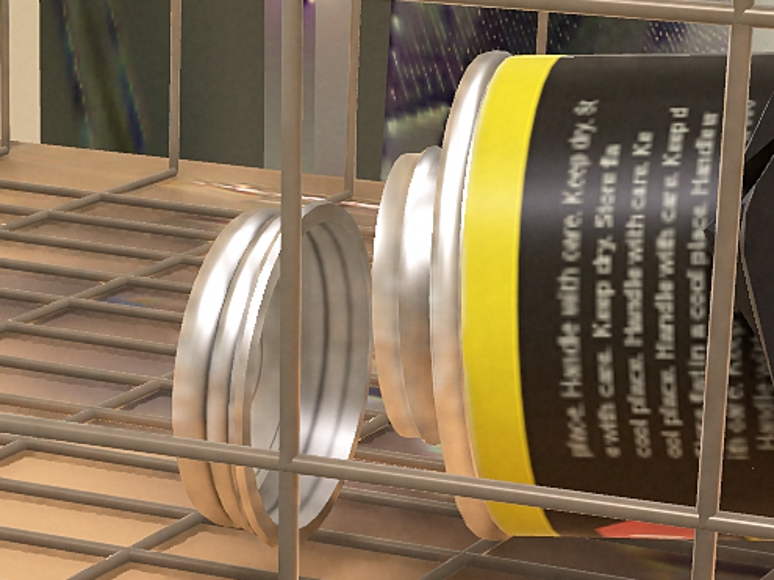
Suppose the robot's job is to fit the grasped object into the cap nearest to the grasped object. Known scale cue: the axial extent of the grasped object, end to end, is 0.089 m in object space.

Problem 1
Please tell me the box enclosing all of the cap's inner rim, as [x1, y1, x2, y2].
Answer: [250, 220, 369, 530]
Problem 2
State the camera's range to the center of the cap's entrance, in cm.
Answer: 50.9 cm
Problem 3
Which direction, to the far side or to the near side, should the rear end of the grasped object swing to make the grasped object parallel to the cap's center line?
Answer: Near side
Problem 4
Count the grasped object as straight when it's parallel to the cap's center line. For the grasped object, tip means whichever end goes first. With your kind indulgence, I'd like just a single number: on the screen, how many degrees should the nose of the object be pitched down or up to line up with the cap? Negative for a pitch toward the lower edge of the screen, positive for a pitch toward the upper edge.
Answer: +7.1°
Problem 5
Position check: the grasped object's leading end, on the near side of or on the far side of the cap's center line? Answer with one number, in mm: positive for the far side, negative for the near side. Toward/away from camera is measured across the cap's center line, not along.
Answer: 7.9
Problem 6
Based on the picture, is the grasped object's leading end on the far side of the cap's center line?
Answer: Yes
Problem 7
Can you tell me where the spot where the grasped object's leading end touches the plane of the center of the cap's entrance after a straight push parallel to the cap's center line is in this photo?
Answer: (343, 287)
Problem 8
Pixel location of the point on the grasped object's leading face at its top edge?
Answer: (409, 153)
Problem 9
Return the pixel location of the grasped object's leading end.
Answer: (407, 295)
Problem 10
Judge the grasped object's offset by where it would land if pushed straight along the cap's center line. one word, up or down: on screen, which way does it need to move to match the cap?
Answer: down
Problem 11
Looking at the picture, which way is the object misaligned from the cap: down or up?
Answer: Up
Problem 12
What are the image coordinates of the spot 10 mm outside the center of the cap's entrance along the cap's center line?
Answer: (378, 385)
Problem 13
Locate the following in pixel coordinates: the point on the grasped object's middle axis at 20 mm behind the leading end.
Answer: (547, 295)
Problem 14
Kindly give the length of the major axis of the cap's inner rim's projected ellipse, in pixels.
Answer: 312
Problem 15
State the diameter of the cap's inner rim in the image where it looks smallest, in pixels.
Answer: 112
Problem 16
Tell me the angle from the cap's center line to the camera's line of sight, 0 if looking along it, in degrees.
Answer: 69.1
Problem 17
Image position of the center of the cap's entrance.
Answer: (311, 375)
